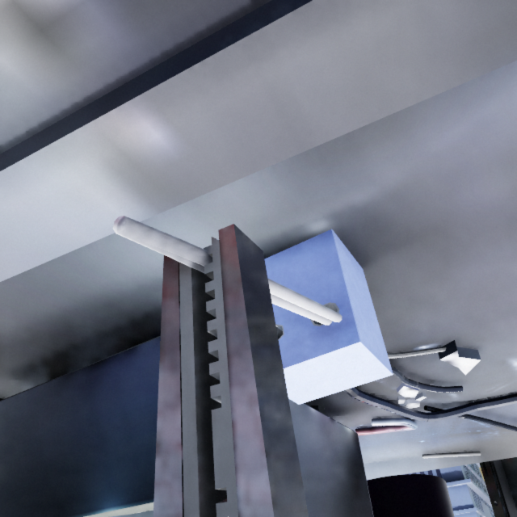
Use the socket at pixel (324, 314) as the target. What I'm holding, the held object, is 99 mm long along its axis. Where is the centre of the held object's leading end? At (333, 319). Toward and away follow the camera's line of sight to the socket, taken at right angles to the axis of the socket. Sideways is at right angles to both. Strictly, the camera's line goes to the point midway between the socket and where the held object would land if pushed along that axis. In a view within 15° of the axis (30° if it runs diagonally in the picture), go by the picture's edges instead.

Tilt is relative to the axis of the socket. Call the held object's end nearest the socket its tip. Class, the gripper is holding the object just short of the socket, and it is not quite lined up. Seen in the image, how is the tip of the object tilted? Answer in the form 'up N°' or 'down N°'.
up 8°
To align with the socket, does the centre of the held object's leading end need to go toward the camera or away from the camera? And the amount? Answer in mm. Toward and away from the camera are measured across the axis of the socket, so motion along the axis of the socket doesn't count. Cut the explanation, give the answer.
away, 8.9 mm
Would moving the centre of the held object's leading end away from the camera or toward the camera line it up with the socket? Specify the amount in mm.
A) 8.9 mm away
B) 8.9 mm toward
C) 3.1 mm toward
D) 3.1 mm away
A
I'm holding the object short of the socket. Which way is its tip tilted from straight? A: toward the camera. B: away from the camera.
B
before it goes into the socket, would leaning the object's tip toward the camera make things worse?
no
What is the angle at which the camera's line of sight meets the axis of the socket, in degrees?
35°
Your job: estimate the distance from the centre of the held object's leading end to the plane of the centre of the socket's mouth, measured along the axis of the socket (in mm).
7.2 mm
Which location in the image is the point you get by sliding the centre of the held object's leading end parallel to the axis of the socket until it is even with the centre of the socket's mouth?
(341, 327)
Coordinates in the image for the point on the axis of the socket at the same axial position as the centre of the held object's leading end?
(315, 305)
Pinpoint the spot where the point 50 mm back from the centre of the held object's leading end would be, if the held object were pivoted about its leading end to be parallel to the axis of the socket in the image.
(254, 242)
